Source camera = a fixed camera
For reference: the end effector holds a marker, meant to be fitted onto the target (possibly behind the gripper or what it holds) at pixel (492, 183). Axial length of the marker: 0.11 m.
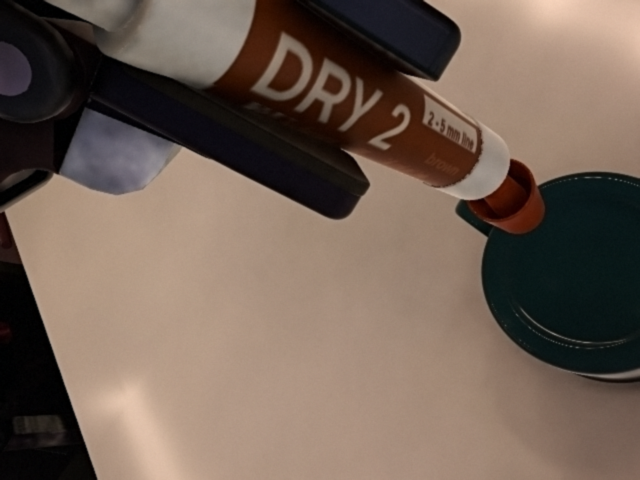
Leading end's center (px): [475, 166]
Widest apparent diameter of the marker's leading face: 74 px
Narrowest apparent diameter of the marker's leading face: 64 px
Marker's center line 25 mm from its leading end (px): [426, 138]
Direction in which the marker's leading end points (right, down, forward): [0.66, 0.12, 0.74]
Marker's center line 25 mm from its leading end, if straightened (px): [436, 124]
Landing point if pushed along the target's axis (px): [492, 183]

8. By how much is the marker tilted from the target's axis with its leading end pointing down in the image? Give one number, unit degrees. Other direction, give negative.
-5

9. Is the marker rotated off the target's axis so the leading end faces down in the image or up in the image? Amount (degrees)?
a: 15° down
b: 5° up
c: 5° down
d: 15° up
b

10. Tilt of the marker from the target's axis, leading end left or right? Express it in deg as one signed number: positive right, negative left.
+5

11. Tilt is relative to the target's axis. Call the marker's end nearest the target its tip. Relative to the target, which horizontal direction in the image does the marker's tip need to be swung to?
Left

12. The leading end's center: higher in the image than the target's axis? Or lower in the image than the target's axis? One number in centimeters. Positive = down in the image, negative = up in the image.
-0.01

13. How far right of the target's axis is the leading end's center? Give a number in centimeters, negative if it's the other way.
-0.02
